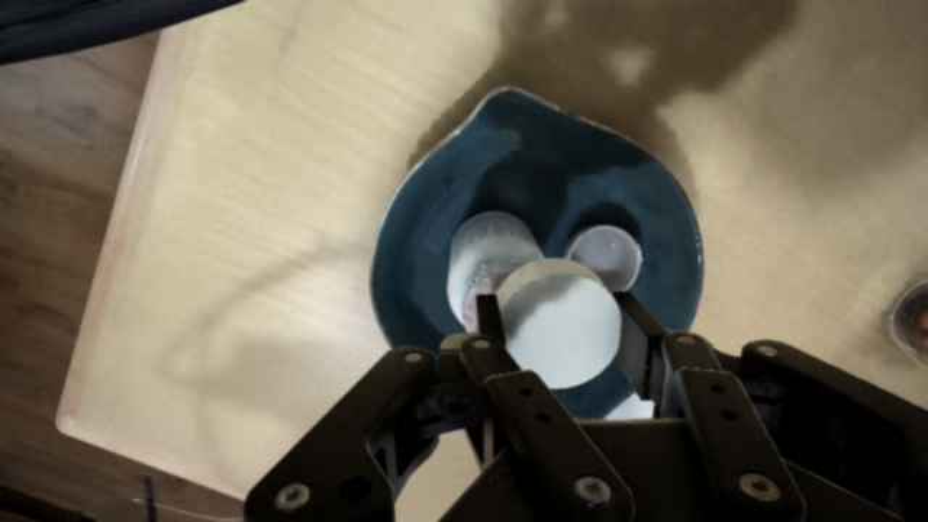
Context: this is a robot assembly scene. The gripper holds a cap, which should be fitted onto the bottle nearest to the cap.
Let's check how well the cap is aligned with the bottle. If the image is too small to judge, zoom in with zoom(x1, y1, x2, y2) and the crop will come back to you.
zoom(450, 180, 720, 450)
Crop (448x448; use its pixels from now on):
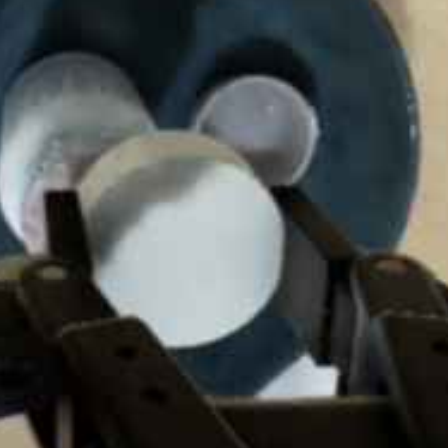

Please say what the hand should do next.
Shift the cap 17 mm left and 4 mm to the far side. Then slide it straight on.

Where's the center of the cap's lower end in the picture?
(166,222)

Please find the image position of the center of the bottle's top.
(93,221)

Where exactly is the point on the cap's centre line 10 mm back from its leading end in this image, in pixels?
(174,241)

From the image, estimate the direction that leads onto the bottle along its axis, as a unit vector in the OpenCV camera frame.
[0.00, -0.32, 0.95]

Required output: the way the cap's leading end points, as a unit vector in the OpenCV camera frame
[0.00, -0.30, 0.95]

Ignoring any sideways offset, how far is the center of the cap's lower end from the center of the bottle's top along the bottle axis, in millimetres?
19 mm

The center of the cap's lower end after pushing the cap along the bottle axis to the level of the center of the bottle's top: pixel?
(153,189)

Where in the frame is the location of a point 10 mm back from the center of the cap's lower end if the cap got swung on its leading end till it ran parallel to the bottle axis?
(174,242)

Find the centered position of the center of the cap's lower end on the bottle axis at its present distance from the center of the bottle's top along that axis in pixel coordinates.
(100,256)
